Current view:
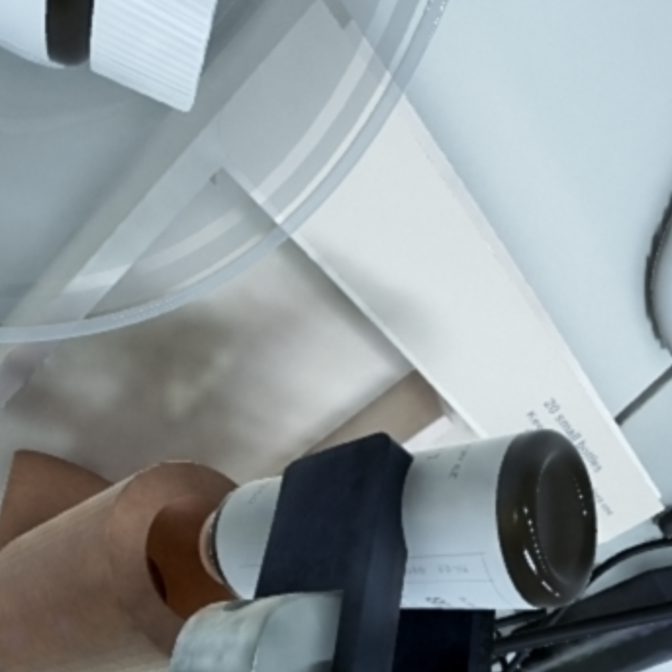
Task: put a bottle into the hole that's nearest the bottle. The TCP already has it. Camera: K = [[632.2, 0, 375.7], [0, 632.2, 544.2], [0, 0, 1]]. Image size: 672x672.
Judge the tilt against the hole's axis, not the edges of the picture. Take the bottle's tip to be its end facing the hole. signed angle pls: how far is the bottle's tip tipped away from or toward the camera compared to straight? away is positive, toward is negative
+7°

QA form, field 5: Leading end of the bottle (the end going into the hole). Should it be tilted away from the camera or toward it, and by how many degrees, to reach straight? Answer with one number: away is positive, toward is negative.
-7°

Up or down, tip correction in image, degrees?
Down 9°

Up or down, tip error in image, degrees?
Up 9°

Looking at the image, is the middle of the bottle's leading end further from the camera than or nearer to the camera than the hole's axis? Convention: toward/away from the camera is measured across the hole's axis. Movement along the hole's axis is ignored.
Nearer

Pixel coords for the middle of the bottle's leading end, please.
(233, 546)

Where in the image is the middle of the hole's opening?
(205, 560)

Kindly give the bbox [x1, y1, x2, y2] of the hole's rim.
[146, 496, 256, 627]

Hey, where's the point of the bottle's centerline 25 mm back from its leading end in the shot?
(321, 538)

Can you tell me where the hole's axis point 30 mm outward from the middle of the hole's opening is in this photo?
(305, 524)

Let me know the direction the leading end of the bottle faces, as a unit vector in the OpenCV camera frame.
[-0.77, 0.05, 0.64]

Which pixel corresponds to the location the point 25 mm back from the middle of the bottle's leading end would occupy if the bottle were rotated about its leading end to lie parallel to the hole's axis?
(325, 512)

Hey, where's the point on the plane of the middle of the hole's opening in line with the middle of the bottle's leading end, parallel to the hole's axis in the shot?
(192, 561)
